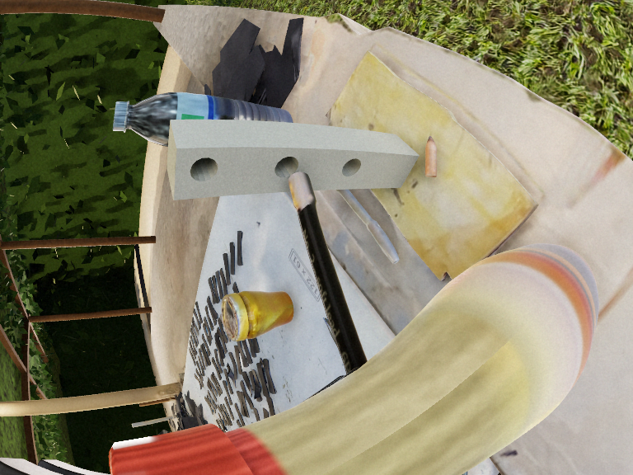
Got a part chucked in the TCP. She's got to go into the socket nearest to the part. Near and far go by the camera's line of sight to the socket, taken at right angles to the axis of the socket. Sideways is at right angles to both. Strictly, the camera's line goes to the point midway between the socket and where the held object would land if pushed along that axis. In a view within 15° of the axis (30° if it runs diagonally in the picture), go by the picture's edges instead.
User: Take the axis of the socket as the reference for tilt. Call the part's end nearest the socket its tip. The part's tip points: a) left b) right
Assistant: b
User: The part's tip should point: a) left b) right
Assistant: a
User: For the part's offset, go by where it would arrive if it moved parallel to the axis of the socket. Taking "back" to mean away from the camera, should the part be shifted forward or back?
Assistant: forward
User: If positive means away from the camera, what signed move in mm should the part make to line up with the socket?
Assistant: -6.8 mm
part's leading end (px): (298, 178)
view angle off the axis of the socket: 43.6 degrees
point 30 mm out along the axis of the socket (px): (310, 202)
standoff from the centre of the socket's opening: 5.6 mm
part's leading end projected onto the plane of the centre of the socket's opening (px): (294, 172)
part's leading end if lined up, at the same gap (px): (290, 173)
